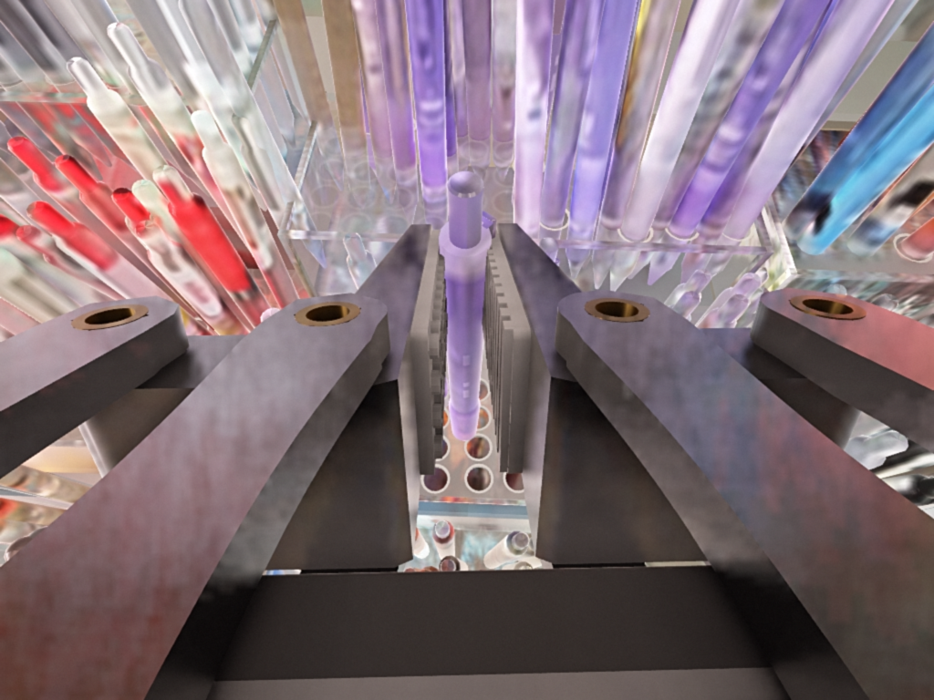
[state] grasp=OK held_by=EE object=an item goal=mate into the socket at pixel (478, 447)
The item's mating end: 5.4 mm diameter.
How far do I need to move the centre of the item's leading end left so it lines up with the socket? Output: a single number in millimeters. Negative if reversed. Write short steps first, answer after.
Lower end at [464, 439], socket at [478, 447]
Gap along the axis ≈ 22.7 mm
Pushed straight in, it lands at [464, 452]
Its miss has a component of 14.2 px left
Scale that way ≈ 2.06 px/mm
Offset = 14.2 / 2.06 = 6.9 mm
Answer: -6.9
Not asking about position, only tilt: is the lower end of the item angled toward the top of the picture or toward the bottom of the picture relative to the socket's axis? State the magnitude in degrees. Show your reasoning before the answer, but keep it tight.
Lower end at [464, 439]
50 mm back along its center line: [464, 398]
If it were straight, that would be at [465, 399]
The difference has a component of 1.1 px toward the top of the picture
At about 2.72 px/mm, that's 1.1 / 2.72 = 0.4 mm
Its upper end leans asin(0.4 / 50) = 0° that way
Answer: 0 degrees
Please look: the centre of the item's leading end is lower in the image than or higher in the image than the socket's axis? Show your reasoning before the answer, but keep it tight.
Lower end at [464, 439], socket at [478, 447]
Gap along the axis ≈ 22.7 mm
Pushed straight in, it lands at [464, 452]
Its miss has a component of 5.7 px toward the bottom of the picture
Scale that way ≈ 2.04 px/mm
Offset = 5.7 / 2.04 = 2.8 mm
Answer: lower
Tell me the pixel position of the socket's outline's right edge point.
[490, 447]
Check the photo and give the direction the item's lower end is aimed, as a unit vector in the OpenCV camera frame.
[-0.01, 0.46, 0.89]
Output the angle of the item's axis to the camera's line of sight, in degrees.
16 degrees
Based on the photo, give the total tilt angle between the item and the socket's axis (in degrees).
0 degrees
